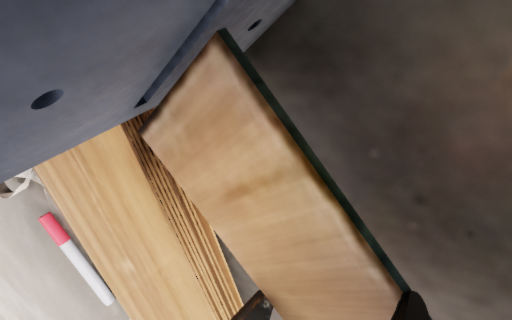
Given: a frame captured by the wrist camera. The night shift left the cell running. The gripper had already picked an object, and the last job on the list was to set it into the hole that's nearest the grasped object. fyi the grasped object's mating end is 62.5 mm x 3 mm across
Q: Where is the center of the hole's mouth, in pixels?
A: x=182, y=50
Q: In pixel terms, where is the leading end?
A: x=170, y=91
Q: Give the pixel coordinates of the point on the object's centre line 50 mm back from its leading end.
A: x=268, y=223
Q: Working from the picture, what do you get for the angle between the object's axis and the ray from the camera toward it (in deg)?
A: 79°
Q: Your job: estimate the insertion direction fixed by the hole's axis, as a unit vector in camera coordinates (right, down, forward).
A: [-0.60, -0.80, -0.11]
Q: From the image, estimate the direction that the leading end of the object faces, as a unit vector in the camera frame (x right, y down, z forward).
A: [-0.58, -0.80, -0.12]
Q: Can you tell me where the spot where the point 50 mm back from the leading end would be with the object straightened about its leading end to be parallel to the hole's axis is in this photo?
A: x=270, y=222
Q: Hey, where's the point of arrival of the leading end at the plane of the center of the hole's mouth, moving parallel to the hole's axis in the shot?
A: x=155, y=70
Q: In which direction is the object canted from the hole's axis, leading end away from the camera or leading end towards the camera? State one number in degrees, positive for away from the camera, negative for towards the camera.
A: -1
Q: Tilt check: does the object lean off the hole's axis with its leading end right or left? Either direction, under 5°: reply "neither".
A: neither
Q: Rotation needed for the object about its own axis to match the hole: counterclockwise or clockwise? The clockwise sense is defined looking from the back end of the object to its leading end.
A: clockwise
